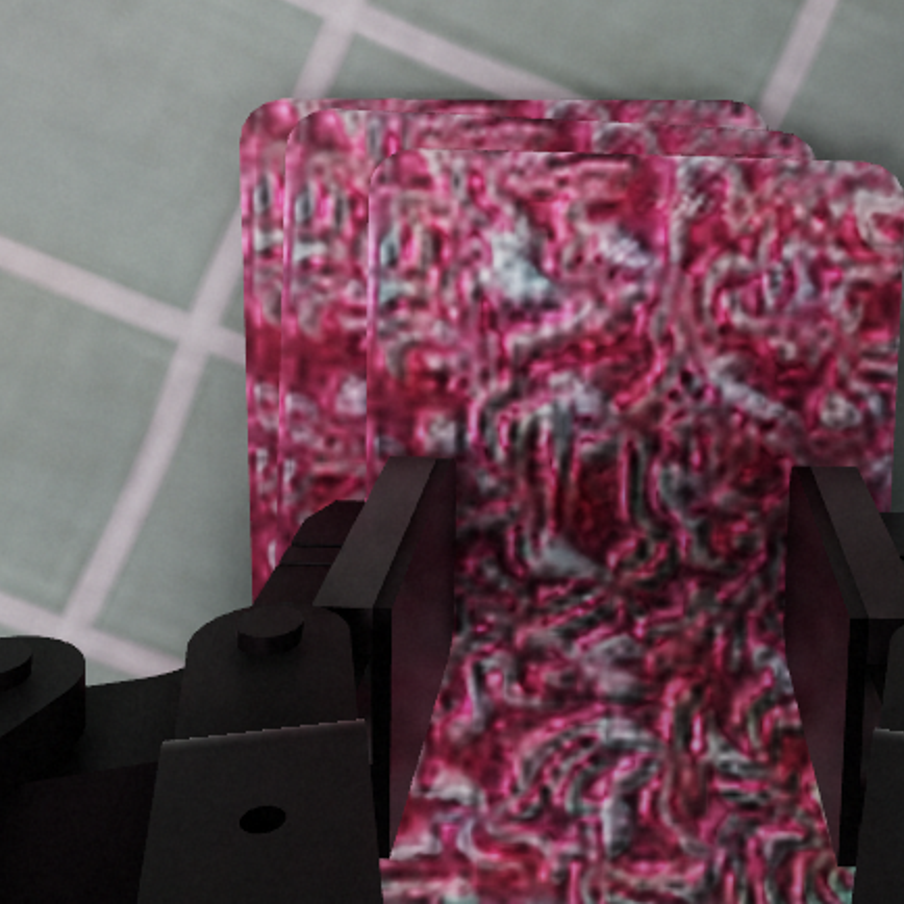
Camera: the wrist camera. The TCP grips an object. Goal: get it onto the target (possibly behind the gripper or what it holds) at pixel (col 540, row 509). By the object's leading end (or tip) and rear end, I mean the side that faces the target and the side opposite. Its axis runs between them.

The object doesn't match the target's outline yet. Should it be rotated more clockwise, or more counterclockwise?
It should be rotated more clockwise.

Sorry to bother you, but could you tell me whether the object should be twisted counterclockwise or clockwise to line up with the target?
Clockwise

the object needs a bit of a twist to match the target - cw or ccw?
cw

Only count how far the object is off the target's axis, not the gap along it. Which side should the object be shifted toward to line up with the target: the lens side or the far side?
the lens side

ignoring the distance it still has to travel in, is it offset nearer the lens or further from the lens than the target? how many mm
further from the lens, 3.3 mm
